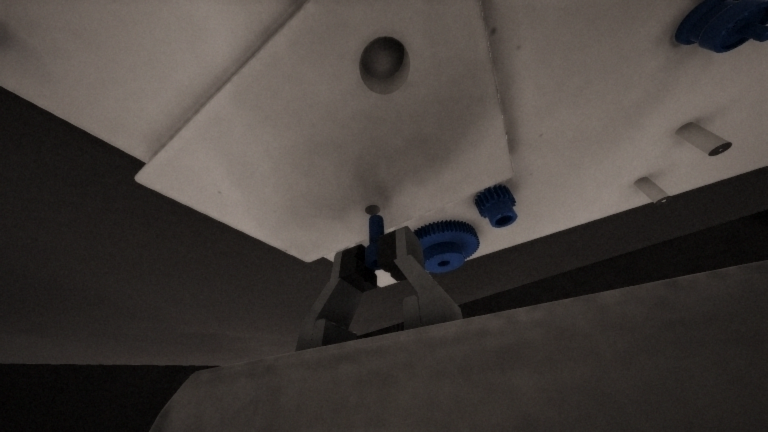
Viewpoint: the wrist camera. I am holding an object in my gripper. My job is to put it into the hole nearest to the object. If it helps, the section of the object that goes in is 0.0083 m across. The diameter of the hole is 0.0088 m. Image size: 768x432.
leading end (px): (376, 219)
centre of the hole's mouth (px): (372, 210)
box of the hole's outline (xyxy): [365, 205, 380, 215]
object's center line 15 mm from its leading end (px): (377, 240)
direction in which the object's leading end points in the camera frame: [-0.07, -0.73, 0.68]
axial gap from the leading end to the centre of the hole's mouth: 6.8 mm
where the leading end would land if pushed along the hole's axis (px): (375, 210)

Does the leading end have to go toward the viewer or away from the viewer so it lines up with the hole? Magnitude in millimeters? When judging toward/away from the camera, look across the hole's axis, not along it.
0.0 mm
